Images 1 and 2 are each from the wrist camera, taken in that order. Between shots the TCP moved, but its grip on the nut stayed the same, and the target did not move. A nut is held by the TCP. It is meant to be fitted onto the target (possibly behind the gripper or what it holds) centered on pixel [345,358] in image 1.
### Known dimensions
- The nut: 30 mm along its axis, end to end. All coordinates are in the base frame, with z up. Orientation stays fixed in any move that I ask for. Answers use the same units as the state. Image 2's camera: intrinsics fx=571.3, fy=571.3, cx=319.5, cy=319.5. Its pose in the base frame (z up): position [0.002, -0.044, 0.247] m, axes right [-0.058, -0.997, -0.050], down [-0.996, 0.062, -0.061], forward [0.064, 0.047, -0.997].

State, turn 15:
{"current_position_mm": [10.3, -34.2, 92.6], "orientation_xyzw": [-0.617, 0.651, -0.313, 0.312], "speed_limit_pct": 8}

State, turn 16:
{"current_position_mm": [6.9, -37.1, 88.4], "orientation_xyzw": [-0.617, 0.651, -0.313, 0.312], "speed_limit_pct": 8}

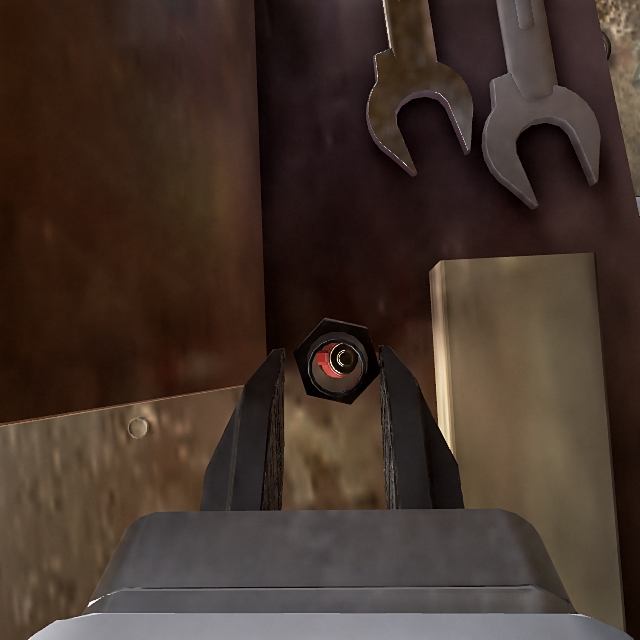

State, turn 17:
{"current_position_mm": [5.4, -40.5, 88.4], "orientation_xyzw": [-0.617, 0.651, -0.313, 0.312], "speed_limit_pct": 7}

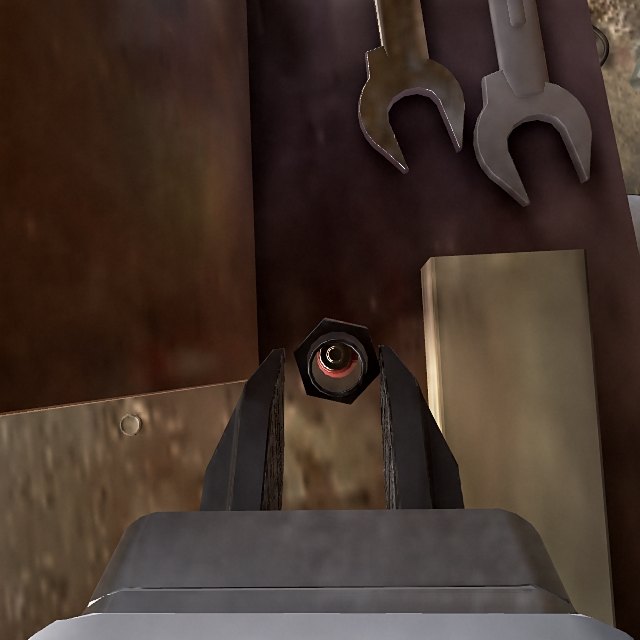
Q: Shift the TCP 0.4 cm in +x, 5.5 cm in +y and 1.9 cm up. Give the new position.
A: [9.4, 14.5, 107.4]

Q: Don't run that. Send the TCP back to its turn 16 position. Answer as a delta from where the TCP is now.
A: [1.5, 3.4, 0.0]
